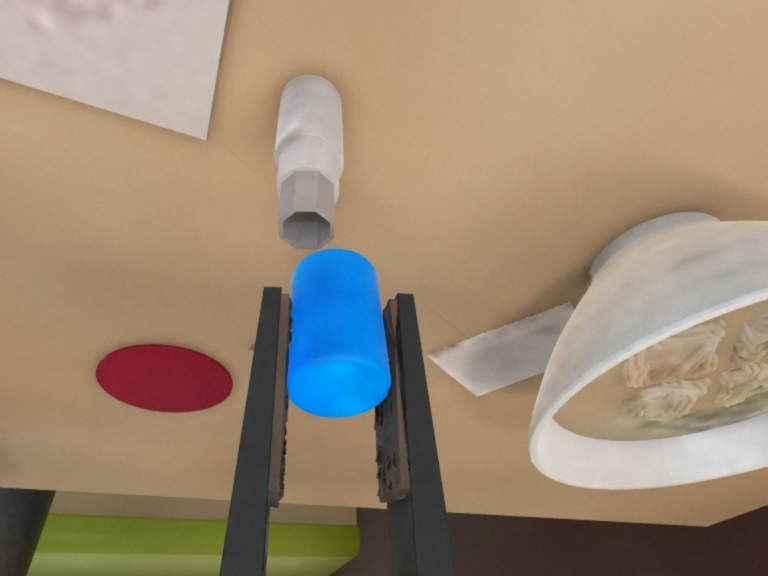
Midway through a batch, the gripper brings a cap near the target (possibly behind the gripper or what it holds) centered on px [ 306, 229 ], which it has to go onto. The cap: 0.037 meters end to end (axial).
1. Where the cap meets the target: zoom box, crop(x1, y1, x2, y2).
crop(200, 130, 500, 430)
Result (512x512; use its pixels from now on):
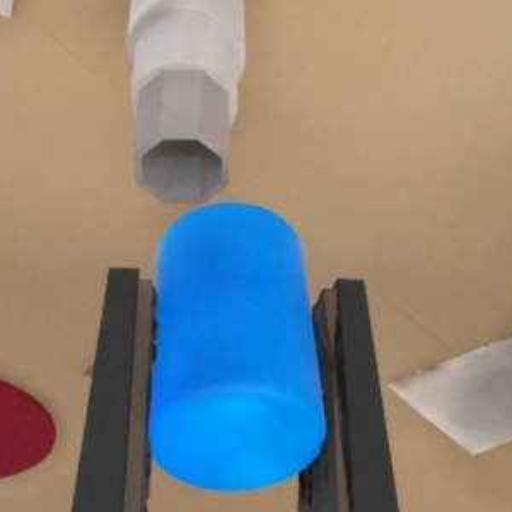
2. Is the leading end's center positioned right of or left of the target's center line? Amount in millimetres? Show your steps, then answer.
Leading end at x=230, y=258, target at x=182, y=170
Gap along the axis ≈ 25.6 mm
Pushed straight on, it lands at x=228, y=155
Its miss has a component of 46.4 px right
Scale that way ≈ 5.41 px/mm
Offset = 46.4 / 5.41 = 8.6 mm
Final answer: Right, 8.6 mm
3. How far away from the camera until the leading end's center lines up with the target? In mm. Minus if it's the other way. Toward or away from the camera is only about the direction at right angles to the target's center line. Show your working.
Leading end at x=230, y=258, target at x=182, y=170
Gap along the axis ≈ 25.6 mm
Pushed straight on, it lands at x=228, y=155
Its miss has a component of 16.0 px toward the camera
Scale that way ≈ 4.04 px/mm
Offset = 16.0 / 4.04 = 4.0 mm
Final answer: +4.0
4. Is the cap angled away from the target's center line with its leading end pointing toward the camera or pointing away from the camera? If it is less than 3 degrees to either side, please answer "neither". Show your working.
If it were straight, the cap would be seen about 48° from end-on
It's seen about 42° from end-on
Its tail end leans 48 - 42 = 6° toward the camera, so its leading end points away from the camera
Final answer: Away
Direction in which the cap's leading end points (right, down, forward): [-0.10, -0.68, 0.72]
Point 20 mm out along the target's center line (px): x=179, y=248
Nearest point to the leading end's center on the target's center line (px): x=178, y=273
